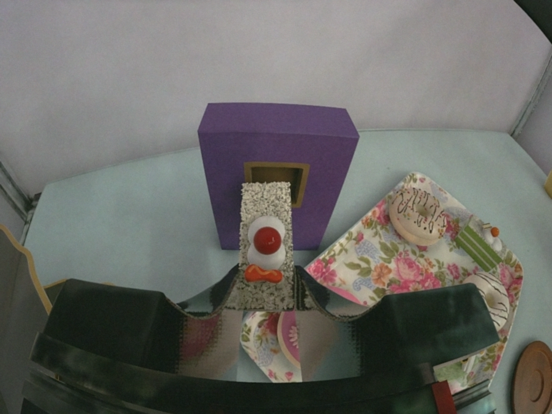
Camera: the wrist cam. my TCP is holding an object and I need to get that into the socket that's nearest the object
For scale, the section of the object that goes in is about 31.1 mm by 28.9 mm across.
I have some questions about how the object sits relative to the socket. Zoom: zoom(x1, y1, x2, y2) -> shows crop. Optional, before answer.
zoom(130, 120, 380, 370)
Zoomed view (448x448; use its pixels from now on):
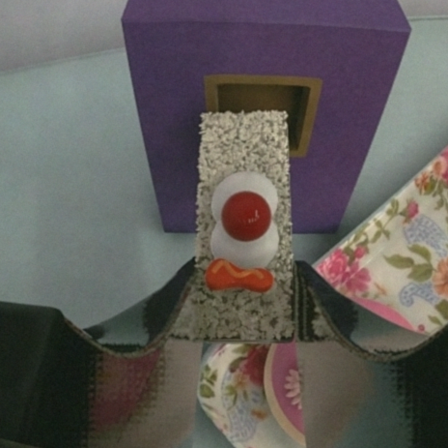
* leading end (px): x=246, y=132
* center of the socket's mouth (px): x=260, y=119
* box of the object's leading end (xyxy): [199, 106, 287, 153]
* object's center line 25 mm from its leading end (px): x=246, y=197
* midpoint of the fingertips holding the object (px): x=245, y=256
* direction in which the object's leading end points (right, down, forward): [-0.01, -0.89, 0.45]
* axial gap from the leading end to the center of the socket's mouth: 6.0 mm
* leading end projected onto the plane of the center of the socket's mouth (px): x=246, y=119

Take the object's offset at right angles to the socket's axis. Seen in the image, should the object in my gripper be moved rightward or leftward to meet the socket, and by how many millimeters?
Rightward, 4.9 mm

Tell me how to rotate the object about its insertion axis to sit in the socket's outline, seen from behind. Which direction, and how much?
Clockwise, 7 degrees

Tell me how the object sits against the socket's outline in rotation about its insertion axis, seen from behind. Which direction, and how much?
Counterclockwise, 7 degrees

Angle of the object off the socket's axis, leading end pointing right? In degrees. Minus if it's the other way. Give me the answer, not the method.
1

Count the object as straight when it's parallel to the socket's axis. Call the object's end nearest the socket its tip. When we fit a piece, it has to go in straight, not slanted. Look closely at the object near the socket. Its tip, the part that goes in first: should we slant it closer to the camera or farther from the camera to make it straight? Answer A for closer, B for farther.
B

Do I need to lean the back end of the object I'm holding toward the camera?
Yes.

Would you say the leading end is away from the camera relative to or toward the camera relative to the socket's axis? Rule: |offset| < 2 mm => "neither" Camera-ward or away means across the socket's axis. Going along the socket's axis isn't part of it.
neither

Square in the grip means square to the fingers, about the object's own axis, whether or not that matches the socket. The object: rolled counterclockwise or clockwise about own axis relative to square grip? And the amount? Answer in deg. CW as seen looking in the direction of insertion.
5 deg counterclockwise

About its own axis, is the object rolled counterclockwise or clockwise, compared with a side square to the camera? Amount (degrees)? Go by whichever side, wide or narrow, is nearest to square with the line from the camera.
5 deg counterclockwise
